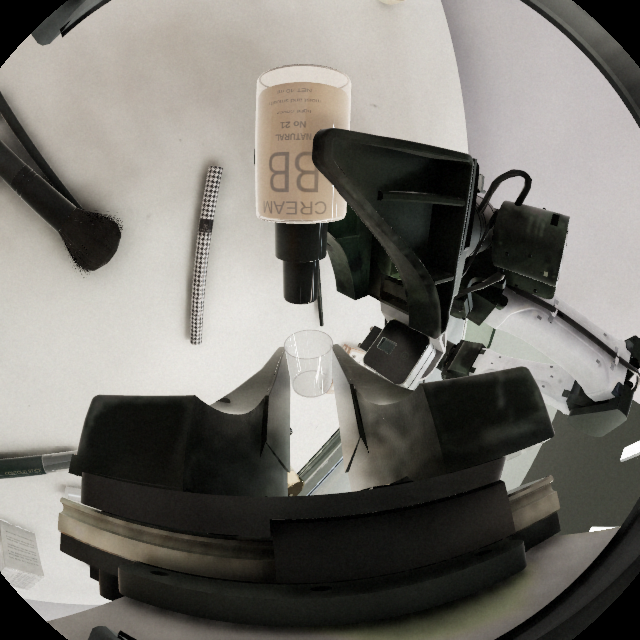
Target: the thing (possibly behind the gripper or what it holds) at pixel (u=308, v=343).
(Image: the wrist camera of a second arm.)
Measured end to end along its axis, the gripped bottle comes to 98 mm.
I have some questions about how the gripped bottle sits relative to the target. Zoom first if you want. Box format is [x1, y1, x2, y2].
[140, 130, 410, 400]
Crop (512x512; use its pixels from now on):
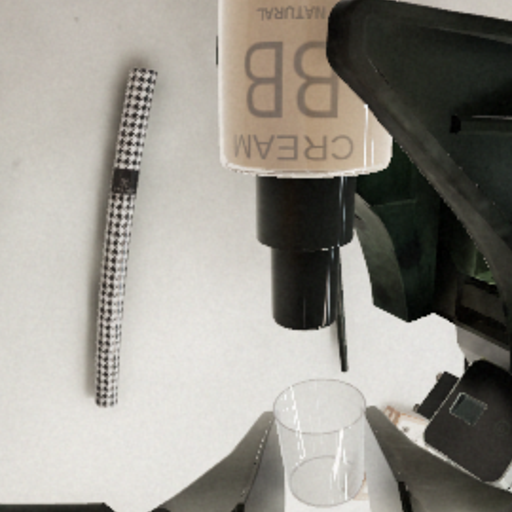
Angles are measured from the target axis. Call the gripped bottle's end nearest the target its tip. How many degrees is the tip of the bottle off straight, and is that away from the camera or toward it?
2°, toward the camera
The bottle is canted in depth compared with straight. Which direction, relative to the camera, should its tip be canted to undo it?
Away from the camera
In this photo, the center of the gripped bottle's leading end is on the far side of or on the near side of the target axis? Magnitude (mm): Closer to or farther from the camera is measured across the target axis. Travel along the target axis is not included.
far side, 13.0 mm
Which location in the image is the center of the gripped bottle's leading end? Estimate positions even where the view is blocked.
x=304, y=318
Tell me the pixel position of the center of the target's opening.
x=319, y=404
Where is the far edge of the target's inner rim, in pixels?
x=316, y=379
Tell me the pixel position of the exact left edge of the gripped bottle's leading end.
x=271, y=319
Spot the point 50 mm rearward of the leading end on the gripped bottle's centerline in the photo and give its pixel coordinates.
x=306, y=109
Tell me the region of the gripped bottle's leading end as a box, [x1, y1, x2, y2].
[271, 305, 337, 333]
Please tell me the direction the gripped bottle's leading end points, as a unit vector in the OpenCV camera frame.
[-0.03, 0.87, 0.49]
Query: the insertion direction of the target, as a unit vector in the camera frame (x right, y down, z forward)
[0.04, 0.85, 0.53]
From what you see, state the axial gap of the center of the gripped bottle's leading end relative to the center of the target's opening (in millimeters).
16.6 mm
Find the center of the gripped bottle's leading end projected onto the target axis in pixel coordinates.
x=314, y=344
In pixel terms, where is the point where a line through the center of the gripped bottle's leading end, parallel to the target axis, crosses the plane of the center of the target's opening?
x=309, y=375
